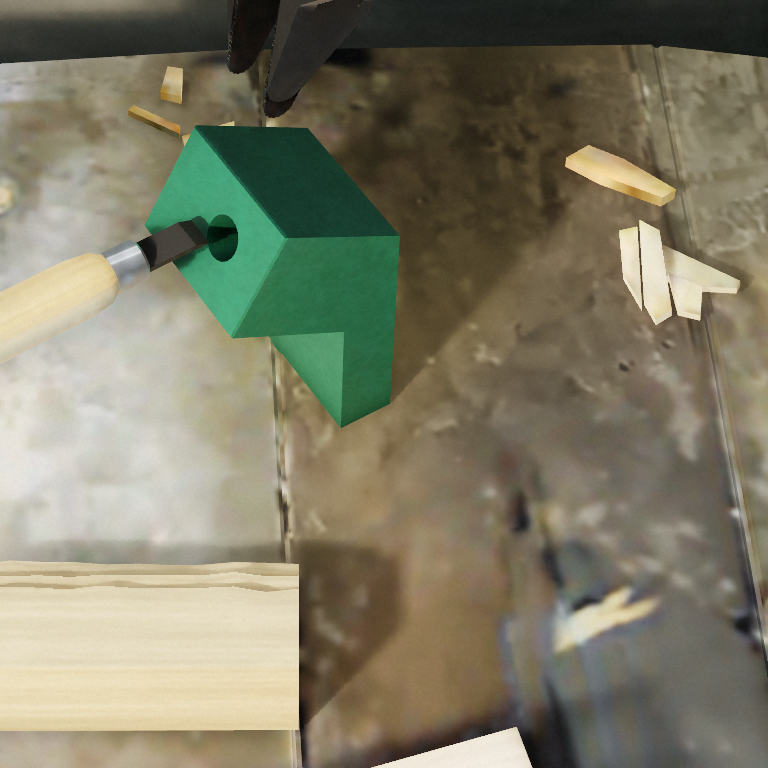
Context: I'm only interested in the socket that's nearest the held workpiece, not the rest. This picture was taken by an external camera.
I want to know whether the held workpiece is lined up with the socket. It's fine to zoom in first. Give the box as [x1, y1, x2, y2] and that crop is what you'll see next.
[70, 120, 270, 320]
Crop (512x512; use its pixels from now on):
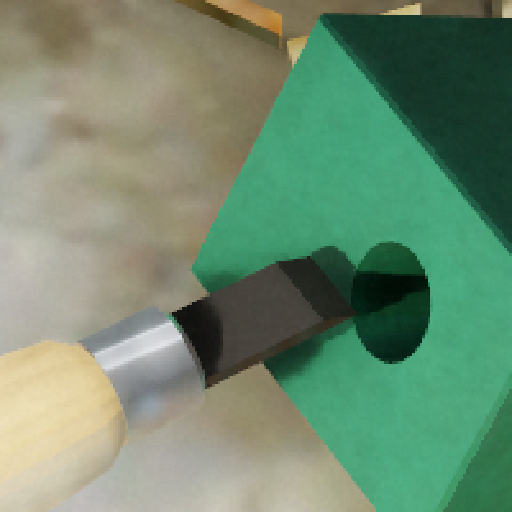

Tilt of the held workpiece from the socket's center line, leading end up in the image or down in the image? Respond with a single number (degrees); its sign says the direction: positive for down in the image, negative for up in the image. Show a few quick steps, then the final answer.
Leading end at (334, 282)
20 mm back along its center line: (106, 394)
If it were straight, that would be at (127, 285)
The difference has a component of 109.3 px down in the image
At about 13.44 px/mm, that's 109.3 / 13.44 = 8.1 mm
Its rear end leans asin(8.1 / 20) = 24° that way, so its leading end points up in the image
=> -24

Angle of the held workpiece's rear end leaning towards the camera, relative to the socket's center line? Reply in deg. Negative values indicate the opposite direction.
-21

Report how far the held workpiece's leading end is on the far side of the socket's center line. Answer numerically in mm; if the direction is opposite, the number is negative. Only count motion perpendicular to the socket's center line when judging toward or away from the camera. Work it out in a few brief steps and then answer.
Leading end at (334, 282), socket at (390, 302)
Gap along the axis ≈ 3.9 mm
Pushed straight in, it lands at (372, 281)
Its miss has a component of 17.2 px farther from the camera
Scale that way ≈ 8.55 px/mm
Offset = 17.2 / 8.55 = 2.0 mm
=> 2.0

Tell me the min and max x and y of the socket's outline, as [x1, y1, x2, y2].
[351, 241, 430, 362]

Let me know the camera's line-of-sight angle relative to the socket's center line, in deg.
49

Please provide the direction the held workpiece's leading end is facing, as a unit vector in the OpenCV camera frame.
[0.83, -0.45, 0.34]

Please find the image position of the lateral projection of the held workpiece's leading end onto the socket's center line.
(351, 303)
